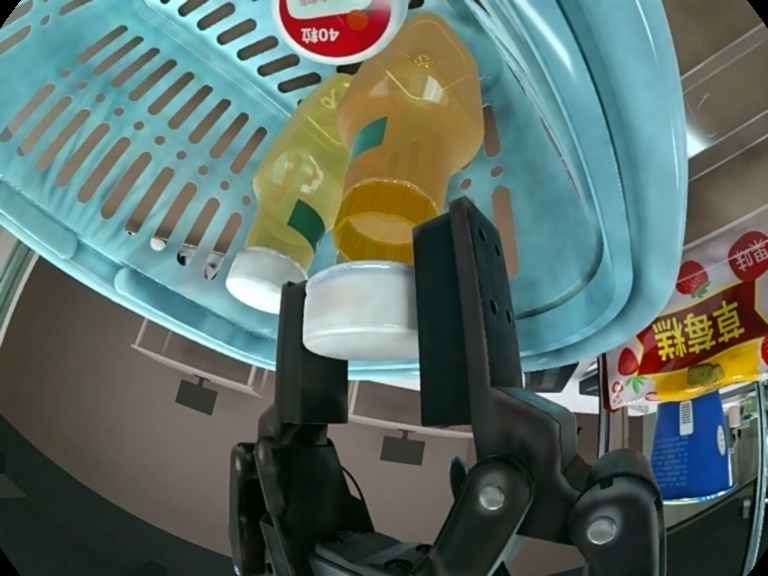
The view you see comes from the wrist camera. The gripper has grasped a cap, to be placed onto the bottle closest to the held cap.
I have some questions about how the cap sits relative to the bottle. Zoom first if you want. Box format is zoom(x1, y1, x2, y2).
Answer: zoom(300, 180, 510, 390)
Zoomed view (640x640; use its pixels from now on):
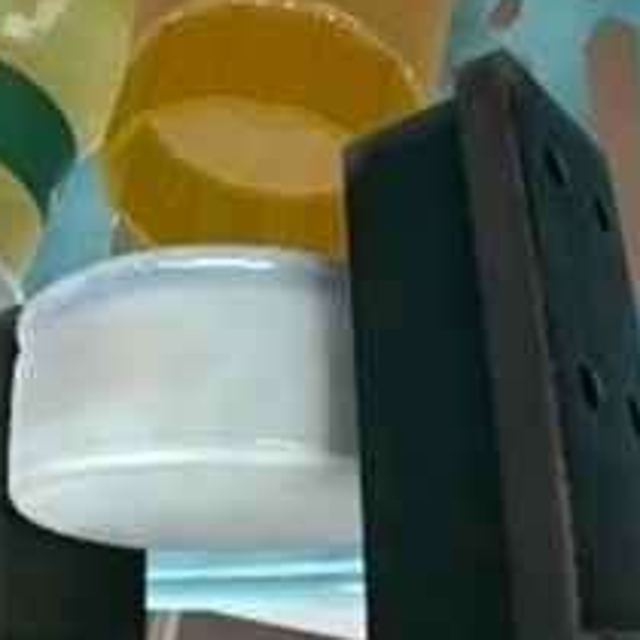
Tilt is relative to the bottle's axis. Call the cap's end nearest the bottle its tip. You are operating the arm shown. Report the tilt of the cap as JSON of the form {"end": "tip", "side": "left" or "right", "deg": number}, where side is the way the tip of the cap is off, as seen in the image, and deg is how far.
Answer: {"end": "tip", "side": "left", "deg": 11}
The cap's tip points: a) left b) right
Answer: a
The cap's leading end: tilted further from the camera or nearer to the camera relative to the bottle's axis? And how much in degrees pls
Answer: nearer, 3 degrees
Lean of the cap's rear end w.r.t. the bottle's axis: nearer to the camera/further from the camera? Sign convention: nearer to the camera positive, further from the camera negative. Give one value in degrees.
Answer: -3
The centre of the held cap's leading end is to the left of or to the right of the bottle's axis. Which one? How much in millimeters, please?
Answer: 0 mm
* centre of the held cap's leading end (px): (225, 341)
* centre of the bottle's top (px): (252, 204)
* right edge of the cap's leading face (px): (425, 348)
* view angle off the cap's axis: 67 degrees
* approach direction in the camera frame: [0.17, -0.87, 0.46]
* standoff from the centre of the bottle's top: 16 mm
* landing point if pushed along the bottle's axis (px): (254, 202)
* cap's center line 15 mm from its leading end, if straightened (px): (194, 489)
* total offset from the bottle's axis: 0 mm
